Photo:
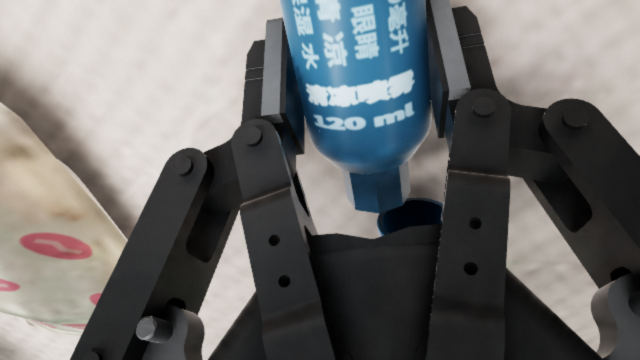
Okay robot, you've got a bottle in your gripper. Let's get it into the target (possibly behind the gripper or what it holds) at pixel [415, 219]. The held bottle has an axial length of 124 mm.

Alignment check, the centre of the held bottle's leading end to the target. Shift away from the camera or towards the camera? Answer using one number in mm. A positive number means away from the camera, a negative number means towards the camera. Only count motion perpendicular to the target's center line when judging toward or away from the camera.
-1.3
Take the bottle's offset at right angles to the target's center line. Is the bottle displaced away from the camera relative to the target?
Yes
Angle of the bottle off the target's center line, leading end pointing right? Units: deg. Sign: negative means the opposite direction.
1
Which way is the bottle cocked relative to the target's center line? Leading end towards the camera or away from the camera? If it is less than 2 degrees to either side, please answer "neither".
neither
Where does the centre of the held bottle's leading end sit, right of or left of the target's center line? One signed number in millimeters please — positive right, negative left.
-12.4
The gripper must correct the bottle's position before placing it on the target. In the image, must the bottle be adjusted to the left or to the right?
To the right
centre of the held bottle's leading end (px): [378, 194]
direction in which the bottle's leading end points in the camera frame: [0.18, 0.83, 0.52]
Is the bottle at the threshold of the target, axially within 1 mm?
no
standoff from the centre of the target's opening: 11.0 mm
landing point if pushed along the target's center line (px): [381, 219]
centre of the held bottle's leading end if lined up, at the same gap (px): [414, 194]
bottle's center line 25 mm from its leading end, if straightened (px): [371, 131]
